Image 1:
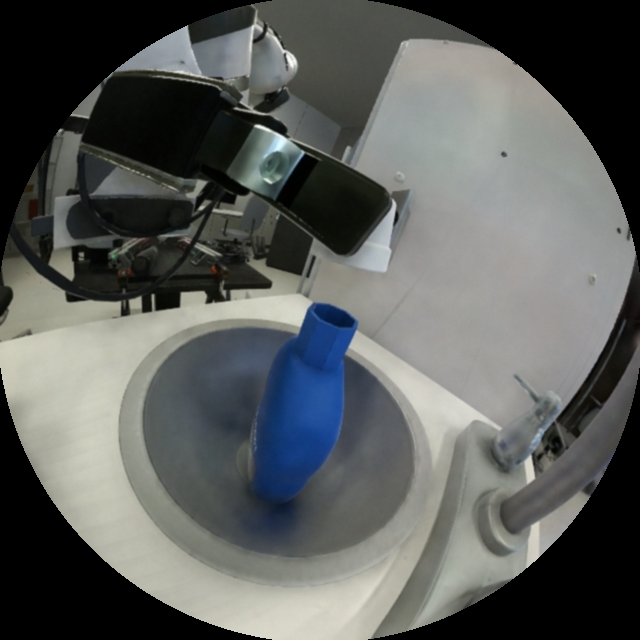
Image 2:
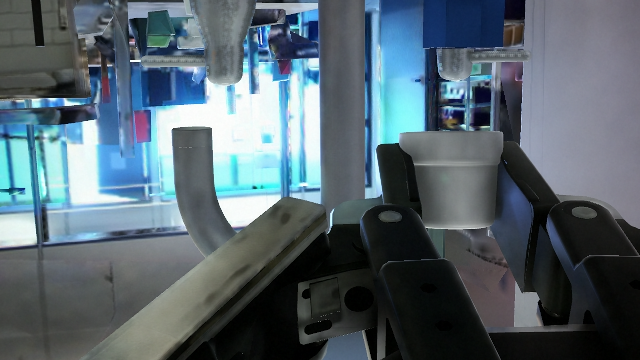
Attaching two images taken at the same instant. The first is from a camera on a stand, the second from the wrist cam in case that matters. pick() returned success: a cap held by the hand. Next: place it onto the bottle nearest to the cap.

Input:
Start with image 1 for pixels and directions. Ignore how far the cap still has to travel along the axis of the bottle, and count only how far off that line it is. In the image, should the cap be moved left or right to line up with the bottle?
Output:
Right

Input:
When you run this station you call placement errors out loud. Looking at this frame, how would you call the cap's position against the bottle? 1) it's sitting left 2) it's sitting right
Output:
1

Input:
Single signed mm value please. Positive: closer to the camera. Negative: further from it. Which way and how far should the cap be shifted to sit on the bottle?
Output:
-2

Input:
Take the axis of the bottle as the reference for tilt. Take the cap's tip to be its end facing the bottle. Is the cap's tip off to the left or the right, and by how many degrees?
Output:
The right, 8°

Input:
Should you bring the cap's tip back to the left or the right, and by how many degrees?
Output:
The left, 8°

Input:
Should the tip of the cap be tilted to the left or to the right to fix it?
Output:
The tip should be tilted to the left.
